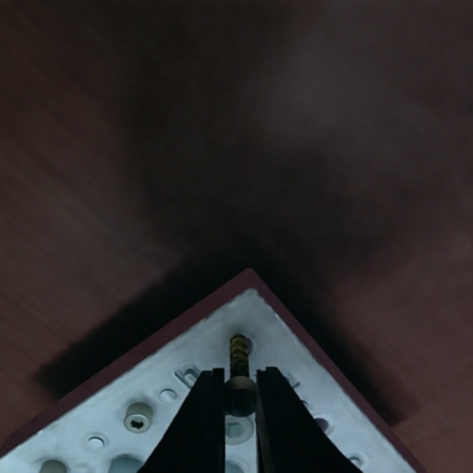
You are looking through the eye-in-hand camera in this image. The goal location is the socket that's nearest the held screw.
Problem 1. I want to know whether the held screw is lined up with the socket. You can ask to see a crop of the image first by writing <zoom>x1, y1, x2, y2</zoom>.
<zoom>140, 300, 290, 450</zoom>
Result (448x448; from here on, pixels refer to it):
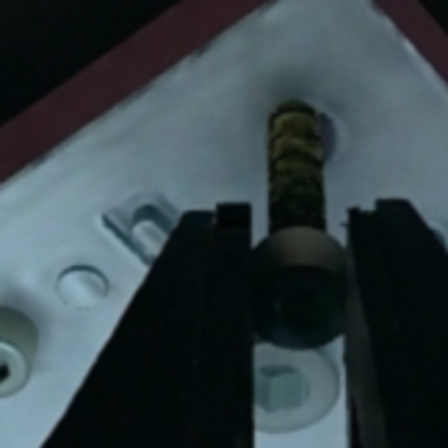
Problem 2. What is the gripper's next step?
Tilt the held screw's back end 2 degrees further from the camera, pivoting on its leading end. Move the held screw 1 mm to the right and 3 mm further from the camera. Then guide it straight in.
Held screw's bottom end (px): [292, 115]
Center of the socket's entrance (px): [301, 139]
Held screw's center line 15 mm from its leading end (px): [296, 223]
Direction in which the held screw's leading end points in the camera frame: [-0.02, -0.35, 0.94]
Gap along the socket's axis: 1 mm
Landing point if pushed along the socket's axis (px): [292, 110]
